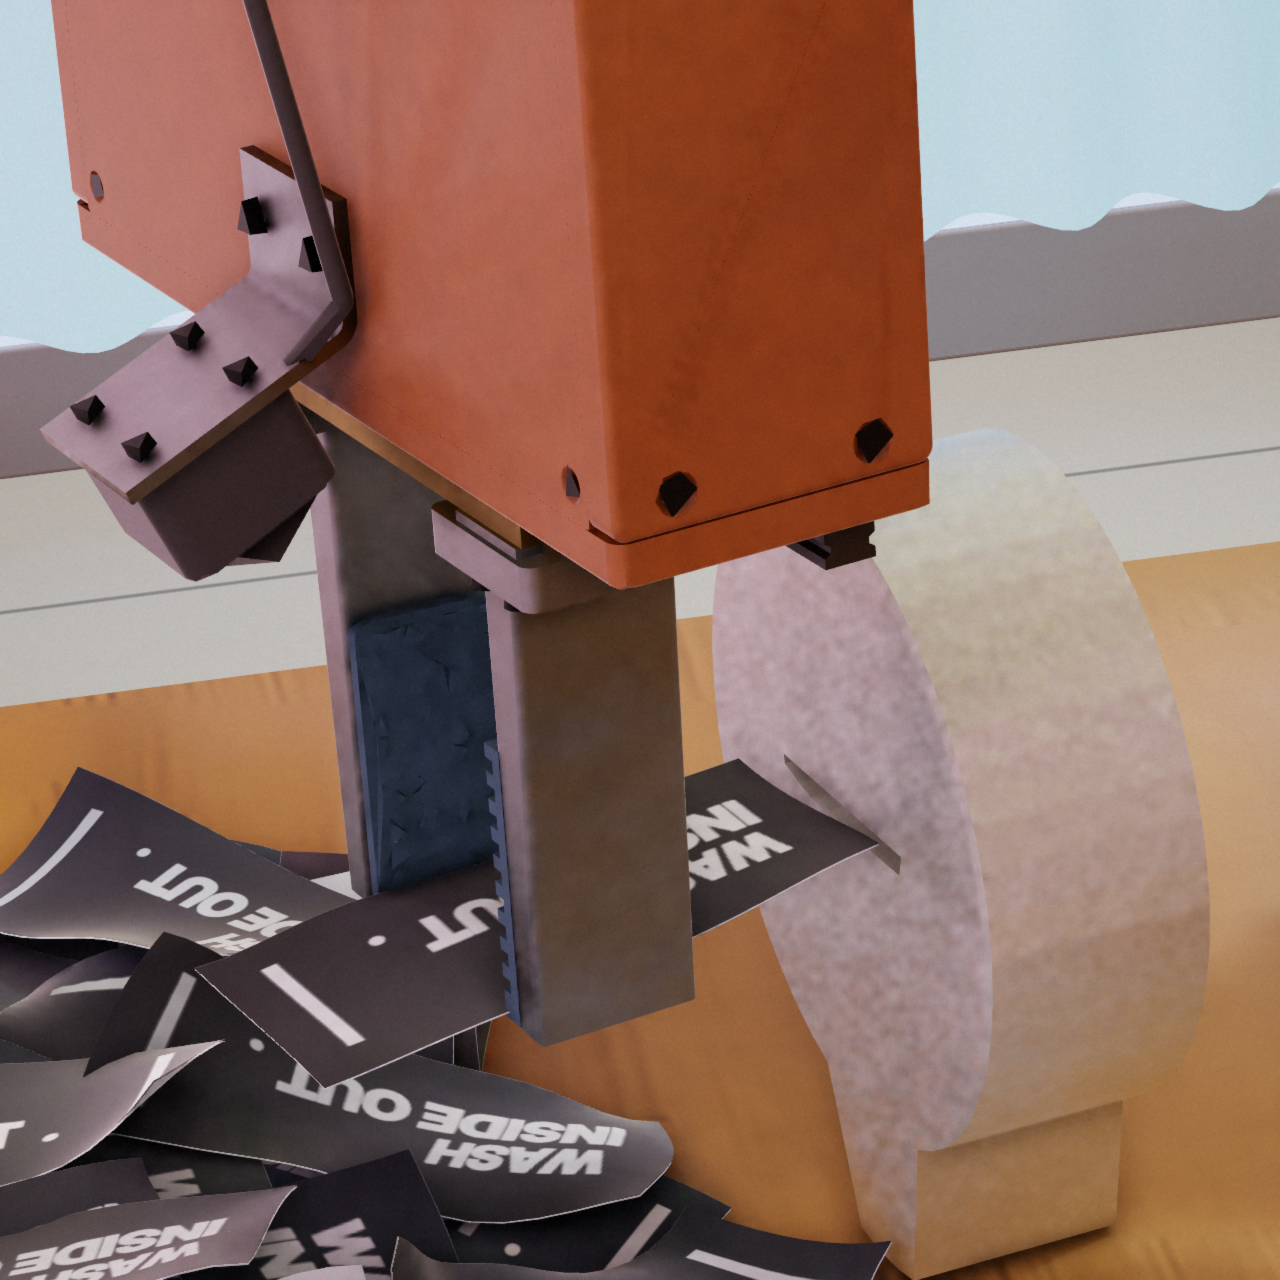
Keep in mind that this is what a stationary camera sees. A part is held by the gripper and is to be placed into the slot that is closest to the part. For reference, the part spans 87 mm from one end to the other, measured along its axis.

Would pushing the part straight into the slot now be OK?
No. Swing the part's tail end 7.4 deg up in the image and 4.8 deg farther from the camera, pivoting on its leading end. Move the part 0.003 m down in the image and 0.006 m closer to the camera. Then guide it straight in.
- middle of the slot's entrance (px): (841, 815)
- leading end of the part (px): (813, 804)
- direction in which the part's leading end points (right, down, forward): [0.86, -0.33, 0.38]
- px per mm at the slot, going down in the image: 7.2
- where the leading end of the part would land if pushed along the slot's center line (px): (824, 801)
